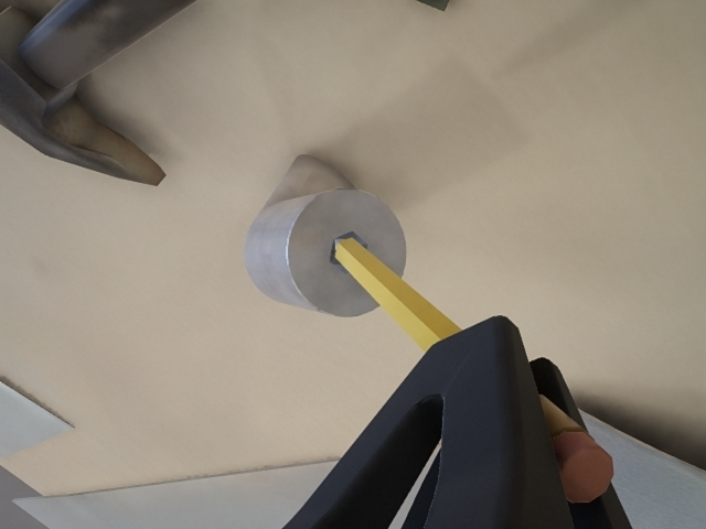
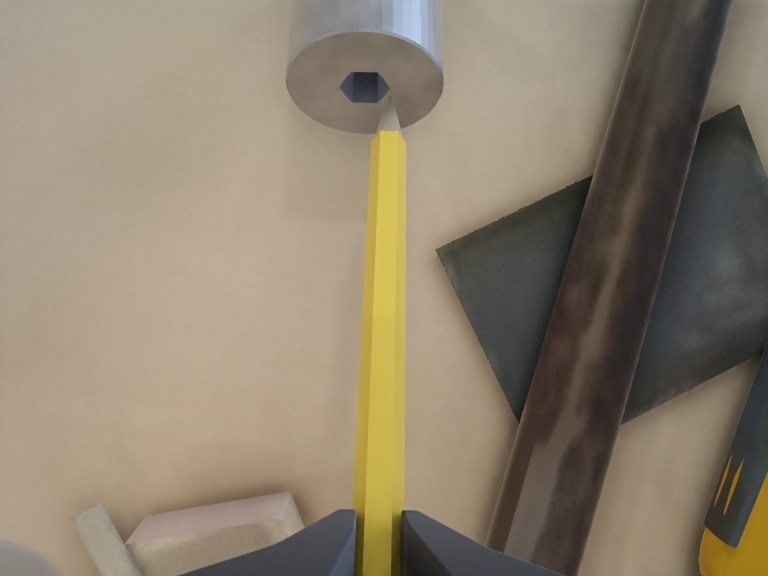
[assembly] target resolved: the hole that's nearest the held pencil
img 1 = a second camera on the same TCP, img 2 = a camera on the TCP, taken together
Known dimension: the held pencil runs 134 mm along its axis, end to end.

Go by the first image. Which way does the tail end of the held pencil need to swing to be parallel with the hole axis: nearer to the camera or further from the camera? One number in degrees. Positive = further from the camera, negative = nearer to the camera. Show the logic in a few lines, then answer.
Leading end at (336, 240)
50 mm back along its center line: (382, 283)
If it were straight, that would be at (415, 237)
The difference has a component of 30.9 px nearer to the camera
At about 4.16 px/mm, that's 30.9 / 4.16 = 7.4 mm
Its tail end leans asin(7.4 / 50) = 9° that way, so its leading end points further from the camera
Answer: 9
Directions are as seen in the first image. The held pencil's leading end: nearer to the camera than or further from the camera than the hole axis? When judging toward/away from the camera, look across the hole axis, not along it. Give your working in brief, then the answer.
The first image: leading end at (336, 240), hole at (348, 252)
The second image: leading end at (390, 97), hole at (364, 87)
Let g be the gap along the axis, d the offset away from the first image's camera, and s the offset downward in the first image
s ≈ -3.6 mm
In the first image it looks -3.6 mm out along the axis: 0.36 g + 0.93 d + 0.02 s = -3.6
In the second image it looks 1.9 mm out along the axis: 0.78 g + 0.42 d - 0.47 s = 1.9
Solving: g = 2.9 mm, d = -4.9 mm
Answer: Nearer
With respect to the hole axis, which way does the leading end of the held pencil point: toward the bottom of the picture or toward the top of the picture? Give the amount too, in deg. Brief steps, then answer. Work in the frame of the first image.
Leading end at (336, 240)
50 mm back along its center line: (382, 283)
If it were straight, that would be at (415, 237)
The difference has a component of 45.8 px toward the bottom of the picture
At about 4.58 px/mm, that's 45.8 / 4.58 = 10.0 mm
Its tail end leans asin(10.0 / 50) = 12° that way, so its leading end points toward the top of the picture
Answer: Up, 12 deg
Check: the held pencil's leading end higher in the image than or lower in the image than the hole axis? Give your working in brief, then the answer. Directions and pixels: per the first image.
Leading end at (336, 240), hole at (348, 252)
Gap along the axis ≈ 2.8 mm
Pushed straight in, it lands at (333, 240)
Its miss has a component of 12.6 px toward the top of the picture
Scale that way ≈ 3.47 px/mm
Offset = 12.6 / 3.47 = 3.6 mm
Answer: Higher
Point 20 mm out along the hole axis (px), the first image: (376, 252)
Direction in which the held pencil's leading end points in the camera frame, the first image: [-0.22, -0.22, 0.95]
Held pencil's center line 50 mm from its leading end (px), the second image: (385, 260)
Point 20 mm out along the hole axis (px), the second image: (362, 159)
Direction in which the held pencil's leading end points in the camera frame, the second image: [0.02, -0.79, 0.61]
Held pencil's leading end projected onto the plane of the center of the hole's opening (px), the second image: (390, 87)
